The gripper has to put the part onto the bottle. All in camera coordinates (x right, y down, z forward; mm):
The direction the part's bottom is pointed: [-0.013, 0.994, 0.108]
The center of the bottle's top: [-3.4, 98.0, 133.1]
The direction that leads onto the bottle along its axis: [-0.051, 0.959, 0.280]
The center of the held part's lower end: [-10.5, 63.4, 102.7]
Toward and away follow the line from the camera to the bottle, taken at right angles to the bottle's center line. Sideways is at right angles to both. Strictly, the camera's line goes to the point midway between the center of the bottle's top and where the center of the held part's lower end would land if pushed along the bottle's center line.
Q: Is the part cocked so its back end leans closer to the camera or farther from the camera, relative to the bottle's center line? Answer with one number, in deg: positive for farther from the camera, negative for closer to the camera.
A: 10.1
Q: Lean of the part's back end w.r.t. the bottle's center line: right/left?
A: Left
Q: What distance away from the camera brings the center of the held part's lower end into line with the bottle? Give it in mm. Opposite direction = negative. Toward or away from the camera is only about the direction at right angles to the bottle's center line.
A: 19.4
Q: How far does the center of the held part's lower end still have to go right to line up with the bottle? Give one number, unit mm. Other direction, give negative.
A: 9.4
